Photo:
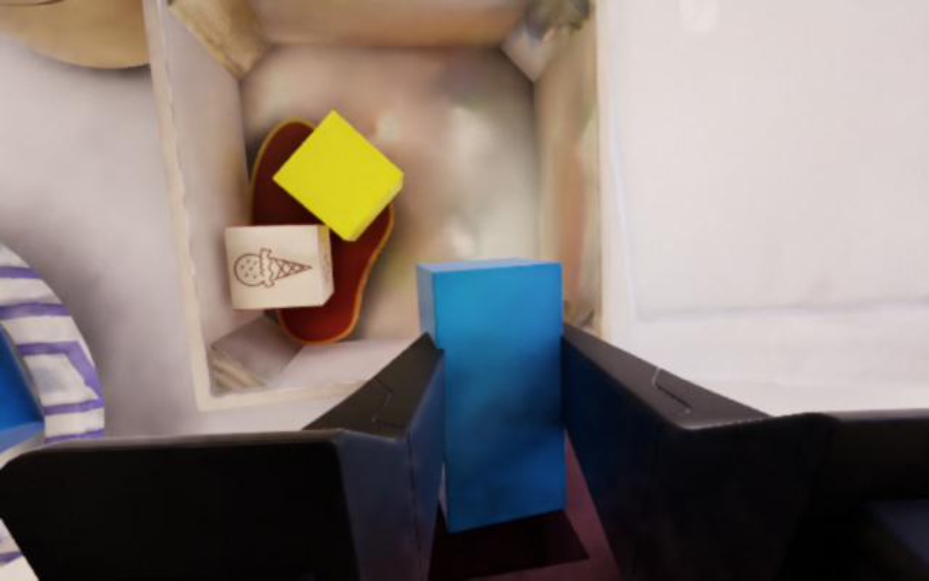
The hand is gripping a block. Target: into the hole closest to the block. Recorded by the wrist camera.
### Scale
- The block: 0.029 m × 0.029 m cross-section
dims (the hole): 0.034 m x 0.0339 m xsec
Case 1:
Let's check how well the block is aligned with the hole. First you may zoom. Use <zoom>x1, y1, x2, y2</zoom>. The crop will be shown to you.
<zoom>260, 141, 700, 581</zoom>
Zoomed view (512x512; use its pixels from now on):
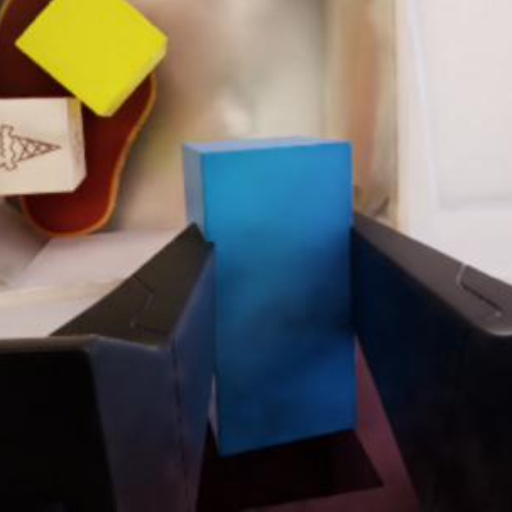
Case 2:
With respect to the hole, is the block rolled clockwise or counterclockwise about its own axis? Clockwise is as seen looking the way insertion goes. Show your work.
Across its leading end, its midline runs from (207, 413) to (329, 389)
Matched to the hole, that would run from (206, 408) to (331, 393)
So it's rolled about 7° counterclockwise
So: Counterclockwise
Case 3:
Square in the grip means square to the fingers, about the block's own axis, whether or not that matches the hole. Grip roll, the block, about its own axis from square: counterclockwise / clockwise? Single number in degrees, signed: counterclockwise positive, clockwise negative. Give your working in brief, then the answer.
Across its leading end, its midline runs from (207, 413) to (329, 389)
Square in the fingers, that would run from (206, 404) to (333, 396)
So it's rolled about 12° counterclockwise
So: 12
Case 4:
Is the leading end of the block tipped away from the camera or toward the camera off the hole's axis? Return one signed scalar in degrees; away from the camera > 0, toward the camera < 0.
0
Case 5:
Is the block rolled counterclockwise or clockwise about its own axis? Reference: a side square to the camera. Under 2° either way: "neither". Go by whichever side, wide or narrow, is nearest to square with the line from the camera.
Counterclockwise
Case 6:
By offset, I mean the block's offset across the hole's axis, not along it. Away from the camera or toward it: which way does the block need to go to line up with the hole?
toward
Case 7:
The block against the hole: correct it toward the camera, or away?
toward the camera
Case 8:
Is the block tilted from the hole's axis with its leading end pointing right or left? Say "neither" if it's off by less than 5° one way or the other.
neither
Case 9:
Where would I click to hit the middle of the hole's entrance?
(271, 436)
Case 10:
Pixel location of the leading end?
(269, 400)
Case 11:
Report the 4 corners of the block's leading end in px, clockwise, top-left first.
(197, 378), (306, 358), (358, 427), (220, 458)
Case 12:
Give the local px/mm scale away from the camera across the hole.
3.3
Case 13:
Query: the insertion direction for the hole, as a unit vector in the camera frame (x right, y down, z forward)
[0.07, 0.99, 0.13]
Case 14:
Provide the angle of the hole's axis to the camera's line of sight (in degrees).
54°
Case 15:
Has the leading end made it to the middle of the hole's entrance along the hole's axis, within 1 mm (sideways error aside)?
Yes
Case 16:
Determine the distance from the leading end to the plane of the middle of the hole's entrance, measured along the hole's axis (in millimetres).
0.6 mm
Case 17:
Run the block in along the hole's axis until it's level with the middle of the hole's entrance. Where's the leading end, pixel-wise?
(270, 403)
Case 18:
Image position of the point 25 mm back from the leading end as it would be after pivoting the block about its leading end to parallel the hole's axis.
(263, 295)
